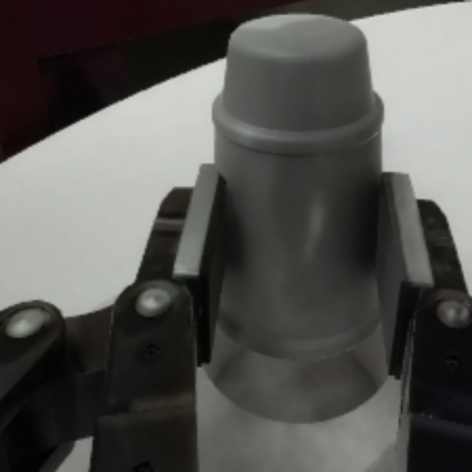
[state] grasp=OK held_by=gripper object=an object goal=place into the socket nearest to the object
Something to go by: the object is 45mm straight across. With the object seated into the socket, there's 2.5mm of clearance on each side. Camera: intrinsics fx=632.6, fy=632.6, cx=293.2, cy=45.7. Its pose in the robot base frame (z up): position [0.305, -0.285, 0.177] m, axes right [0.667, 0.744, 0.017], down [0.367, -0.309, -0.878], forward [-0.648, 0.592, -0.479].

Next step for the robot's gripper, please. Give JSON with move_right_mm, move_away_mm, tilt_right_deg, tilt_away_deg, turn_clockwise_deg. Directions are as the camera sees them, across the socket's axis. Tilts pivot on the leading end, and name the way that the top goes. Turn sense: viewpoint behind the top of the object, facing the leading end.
{"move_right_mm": 0.1, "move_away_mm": -4.2, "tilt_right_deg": 1, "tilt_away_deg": -9, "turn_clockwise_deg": 0}
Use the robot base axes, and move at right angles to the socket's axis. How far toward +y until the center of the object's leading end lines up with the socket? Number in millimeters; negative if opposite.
-3
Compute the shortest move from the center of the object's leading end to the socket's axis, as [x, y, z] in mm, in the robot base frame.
[3.1, -2.8, 0.0]
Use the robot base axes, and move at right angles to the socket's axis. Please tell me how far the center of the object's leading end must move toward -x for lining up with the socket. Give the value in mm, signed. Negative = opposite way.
-3
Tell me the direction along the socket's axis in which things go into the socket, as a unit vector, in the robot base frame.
[0.00, 0.00, -1.00]
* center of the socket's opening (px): [297, 321]
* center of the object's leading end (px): [297, 292]
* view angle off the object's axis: 49°
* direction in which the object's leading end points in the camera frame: [-0.01, 0.94, 0.33]
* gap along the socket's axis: 6 mm
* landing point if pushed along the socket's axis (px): [297, 307]
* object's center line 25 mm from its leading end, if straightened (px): [300, 216]
